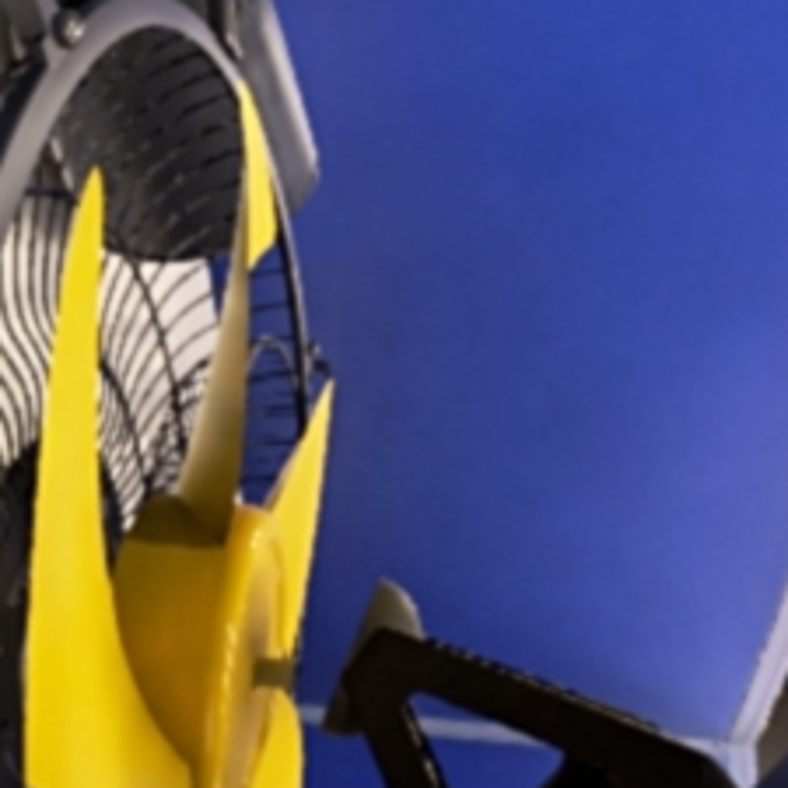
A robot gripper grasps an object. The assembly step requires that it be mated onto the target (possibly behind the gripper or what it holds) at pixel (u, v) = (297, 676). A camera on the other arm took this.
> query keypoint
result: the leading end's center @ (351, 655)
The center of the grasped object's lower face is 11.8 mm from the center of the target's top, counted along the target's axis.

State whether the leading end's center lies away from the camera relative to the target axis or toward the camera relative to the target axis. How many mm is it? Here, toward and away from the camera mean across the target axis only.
Unclear from this view: somewhere between 12.0 mm toward and 12.0 mm away. A closer look or another angle would help.
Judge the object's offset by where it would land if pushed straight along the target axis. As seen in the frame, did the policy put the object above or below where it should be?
Above
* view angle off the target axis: 82°
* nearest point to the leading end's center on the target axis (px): (347, 681)
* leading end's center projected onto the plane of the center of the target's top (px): (301, 650)
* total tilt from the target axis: 16°
